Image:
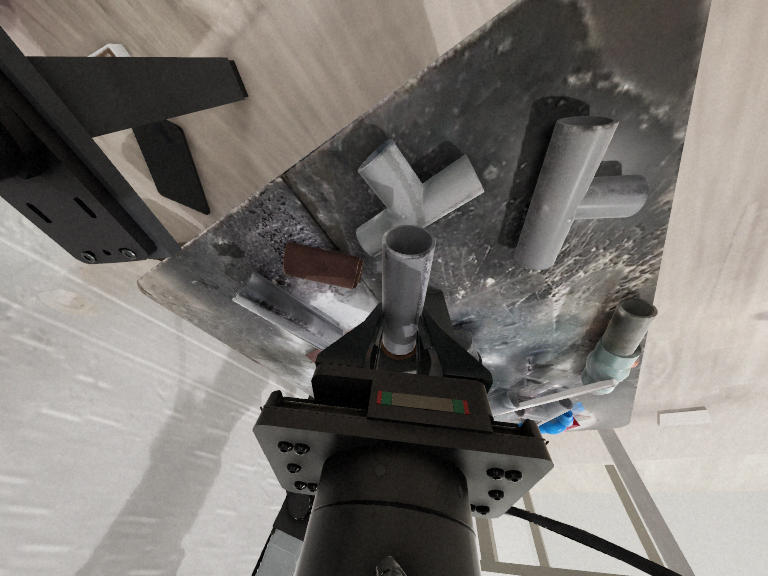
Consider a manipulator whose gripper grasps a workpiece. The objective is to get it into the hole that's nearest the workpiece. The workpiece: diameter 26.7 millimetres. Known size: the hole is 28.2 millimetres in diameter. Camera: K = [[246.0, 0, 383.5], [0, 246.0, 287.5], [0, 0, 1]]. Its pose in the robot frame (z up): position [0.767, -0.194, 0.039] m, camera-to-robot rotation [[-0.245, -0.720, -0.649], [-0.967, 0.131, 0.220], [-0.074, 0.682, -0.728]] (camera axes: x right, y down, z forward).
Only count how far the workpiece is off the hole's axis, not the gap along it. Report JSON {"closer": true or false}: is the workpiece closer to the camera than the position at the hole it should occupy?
{"closer": true}
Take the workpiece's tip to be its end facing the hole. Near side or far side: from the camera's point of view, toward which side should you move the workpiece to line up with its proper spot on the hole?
Far side
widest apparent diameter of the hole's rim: 34 px
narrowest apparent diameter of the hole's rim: 28 px
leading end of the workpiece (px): x=399, y=339
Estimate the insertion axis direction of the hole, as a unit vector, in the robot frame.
[-1.00, 0.00, 0.00]
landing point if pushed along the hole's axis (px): x=401, y=345
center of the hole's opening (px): x=401, y=340
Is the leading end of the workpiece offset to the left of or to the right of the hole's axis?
left
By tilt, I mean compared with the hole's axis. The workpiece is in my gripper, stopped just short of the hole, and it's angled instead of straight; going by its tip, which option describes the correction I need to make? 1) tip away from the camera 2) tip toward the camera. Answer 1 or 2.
2
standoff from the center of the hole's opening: 8.6 mm
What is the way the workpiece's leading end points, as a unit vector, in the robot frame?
[-0.96, 0.25, -0.08]
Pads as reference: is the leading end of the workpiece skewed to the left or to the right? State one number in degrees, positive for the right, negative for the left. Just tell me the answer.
1
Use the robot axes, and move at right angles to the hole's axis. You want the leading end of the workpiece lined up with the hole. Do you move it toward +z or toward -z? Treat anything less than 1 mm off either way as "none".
-z
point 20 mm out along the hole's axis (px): x=396, y=325
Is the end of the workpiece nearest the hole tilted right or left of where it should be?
left
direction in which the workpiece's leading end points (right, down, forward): [0.00, 0.67, 0.74]
